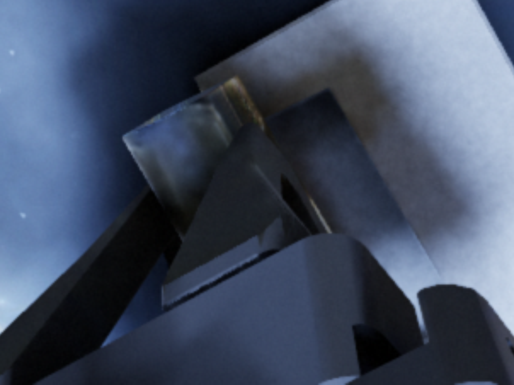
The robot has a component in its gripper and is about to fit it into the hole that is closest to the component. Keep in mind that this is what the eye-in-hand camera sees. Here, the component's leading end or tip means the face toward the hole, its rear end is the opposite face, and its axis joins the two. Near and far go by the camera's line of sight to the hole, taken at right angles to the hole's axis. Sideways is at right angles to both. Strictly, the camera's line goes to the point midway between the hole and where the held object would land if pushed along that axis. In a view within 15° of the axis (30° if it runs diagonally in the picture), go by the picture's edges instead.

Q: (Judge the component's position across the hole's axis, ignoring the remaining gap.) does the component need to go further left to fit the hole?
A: no
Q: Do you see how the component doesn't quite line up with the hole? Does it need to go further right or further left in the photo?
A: It needs to go further right.
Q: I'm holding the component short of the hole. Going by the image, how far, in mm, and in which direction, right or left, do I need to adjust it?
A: 19.4 mm, right
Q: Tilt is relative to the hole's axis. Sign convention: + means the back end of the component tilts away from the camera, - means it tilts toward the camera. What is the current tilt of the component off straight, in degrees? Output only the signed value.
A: +3
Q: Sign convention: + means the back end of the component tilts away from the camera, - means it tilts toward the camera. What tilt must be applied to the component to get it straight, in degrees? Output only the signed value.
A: -3
